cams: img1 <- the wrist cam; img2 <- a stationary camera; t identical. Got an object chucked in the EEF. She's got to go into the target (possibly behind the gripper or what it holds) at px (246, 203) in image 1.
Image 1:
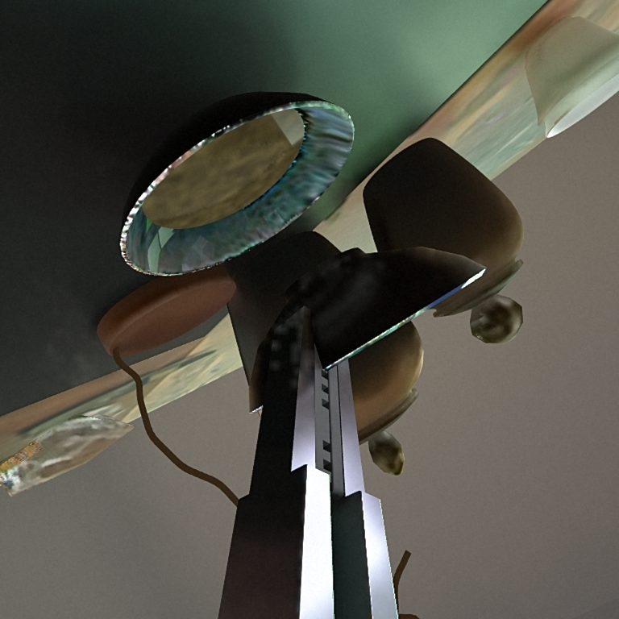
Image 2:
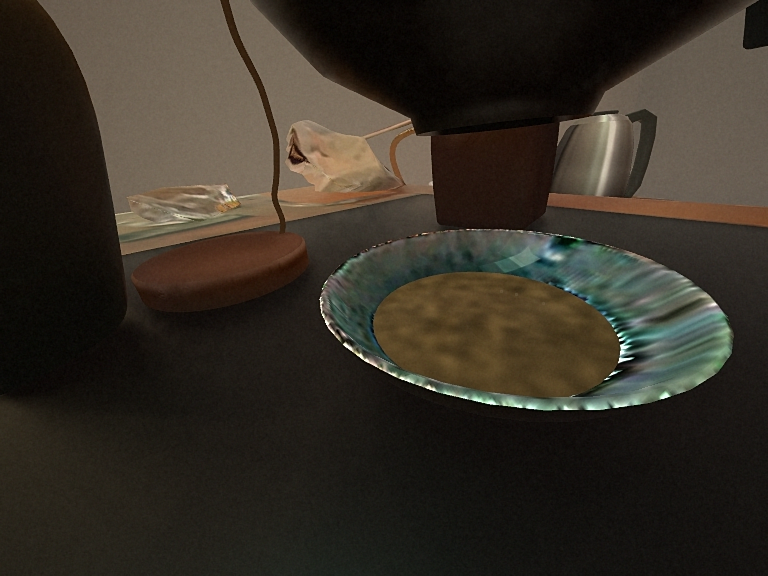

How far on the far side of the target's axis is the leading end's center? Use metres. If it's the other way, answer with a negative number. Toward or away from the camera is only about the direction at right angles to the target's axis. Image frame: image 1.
+0.0031

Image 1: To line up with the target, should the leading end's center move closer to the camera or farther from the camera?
closer

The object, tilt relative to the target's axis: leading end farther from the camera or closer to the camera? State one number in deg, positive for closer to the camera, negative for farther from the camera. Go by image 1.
0

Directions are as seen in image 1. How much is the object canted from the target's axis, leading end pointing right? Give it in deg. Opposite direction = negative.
+1

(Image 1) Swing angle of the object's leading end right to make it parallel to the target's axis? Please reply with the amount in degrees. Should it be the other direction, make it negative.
-1

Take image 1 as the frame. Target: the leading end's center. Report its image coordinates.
(322, 272)

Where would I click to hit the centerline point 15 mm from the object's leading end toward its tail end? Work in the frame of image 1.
(346, 311)

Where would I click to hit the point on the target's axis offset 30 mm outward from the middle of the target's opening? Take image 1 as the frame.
(294, 278)

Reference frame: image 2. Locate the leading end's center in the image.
(496, 127)

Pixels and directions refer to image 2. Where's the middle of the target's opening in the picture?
(485, 273)

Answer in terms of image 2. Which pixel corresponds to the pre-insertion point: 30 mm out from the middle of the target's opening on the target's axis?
(496, 143)

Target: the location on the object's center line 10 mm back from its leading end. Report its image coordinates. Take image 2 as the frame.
(500, 58)

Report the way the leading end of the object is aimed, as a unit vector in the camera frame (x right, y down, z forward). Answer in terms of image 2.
[0.09, 0.90, 0.42]

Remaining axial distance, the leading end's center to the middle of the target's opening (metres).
0.0328 m

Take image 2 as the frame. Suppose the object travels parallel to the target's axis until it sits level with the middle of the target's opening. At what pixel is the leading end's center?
(483, 288)

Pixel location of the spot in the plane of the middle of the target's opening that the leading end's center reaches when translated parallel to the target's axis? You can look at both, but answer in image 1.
(270, 192)
